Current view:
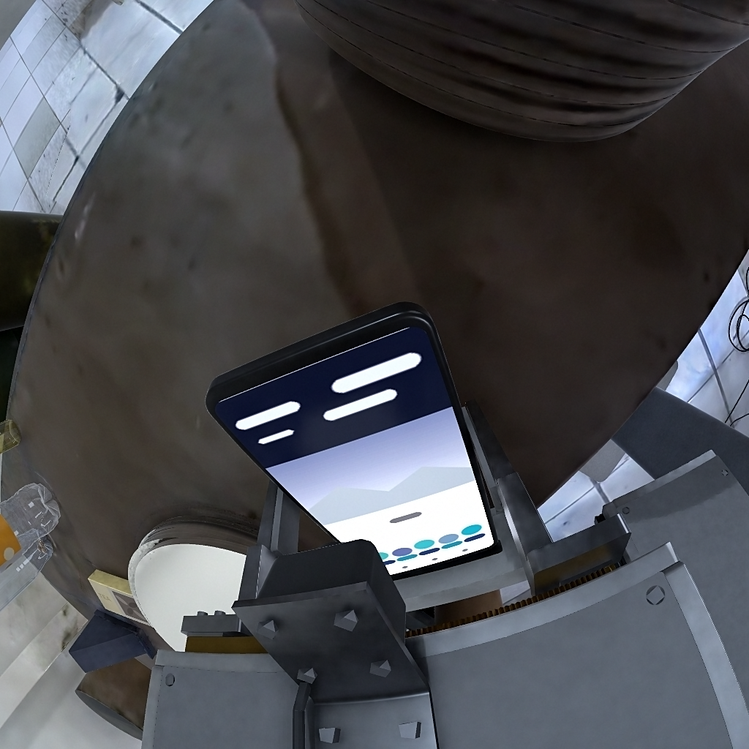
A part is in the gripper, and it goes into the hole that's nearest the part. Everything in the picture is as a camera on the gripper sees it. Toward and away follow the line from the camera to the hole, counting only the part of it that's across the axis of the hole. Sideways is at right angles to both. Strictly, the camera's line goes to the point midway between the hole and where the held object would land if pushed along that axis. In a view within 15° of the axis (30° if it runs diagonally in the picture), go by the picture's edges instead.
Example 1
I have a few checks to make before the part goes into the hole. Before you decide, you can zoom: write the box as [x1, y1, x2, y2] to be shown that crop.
[170, 230, 570, 630]
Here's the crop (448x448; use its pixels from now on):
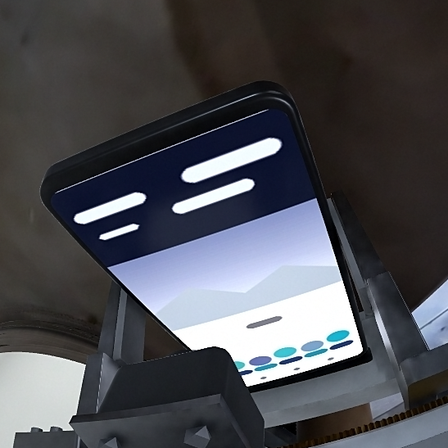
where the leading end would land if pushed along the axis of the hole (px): [301, 371]
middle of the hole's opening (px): [302, 373]
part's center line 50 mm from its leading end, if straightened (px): [274, 327]
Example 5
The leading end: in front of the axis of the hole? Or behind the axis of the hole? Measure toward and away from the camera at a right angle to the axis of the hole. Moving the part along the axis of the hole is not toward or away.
behind
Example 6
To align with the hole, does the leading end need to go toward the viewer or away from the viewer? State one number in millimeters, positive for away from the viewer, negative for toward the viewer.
-1.6
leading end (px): [300, 369]
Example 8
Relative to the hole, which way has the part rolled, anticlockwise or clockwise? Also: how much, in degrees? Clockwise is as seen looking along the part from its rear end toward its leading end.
anticlockwise, 2 degrees
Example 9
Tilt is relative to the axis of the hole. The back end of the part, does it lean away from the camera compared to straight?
No
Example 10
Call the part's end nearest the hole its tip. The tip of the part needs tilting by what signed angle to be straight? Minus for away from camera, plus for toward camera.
+3°
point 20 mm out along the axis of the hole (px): [293, 359]
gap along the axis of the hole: 2.6 mm
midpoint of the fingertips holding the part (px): [229, 246]
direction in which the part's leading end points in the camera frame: [0.36, 0.72, 0.60]
